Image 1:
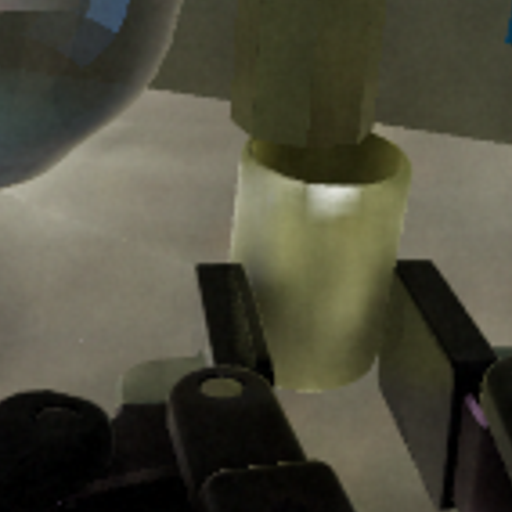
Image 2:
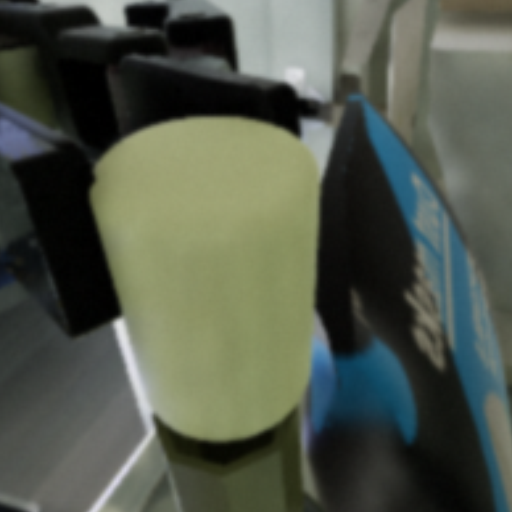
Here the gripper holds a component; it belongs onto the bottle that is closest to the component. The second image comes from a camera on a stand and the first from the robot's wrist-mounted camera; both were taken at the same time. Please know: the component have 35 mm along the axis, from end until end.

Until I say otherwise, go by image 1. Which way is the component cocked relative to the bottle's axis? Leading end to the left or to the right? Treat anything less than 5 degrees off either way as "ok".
ok

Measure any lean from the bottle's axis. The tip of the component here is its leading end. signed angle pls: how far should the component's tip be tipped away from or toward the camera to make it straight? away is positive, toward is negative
+4.6°

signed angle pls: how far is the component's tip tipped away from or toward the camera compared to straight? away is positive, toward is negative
-4.6°

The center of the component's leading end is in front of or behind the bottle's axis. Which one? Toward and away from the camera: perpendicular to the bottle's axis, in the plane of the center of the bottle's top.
In front

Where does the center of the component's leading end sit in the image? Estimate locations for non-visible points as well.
(328, 151)

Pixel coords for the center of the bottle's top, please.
(302, 123)

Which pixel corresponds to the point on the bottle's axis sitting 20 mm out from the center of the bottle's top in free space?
(290, 248)

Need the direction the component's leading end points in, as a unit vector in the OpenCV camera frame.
[0.03, -0.91, -0.42]

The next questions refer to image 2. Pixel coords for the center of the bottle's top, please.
(225, 408)

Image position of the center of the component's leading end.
(227, 367)

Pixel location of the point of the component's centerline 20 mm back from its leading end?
(218, 261)

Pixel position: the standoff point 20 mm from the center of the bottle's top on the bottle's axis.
(206, 300)

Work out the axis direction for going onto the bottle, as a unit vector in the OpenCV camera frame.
[0.05, 0.83, 0.55]

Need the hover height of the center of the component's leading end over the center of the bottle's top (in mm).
3.0

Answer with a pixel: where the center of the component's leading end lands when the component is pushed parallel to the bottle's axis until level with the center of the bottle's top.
(229, 381)

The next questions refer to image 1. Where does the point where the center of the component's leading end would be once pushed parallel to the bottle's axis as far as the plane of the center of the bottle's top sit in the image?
(329, 132)
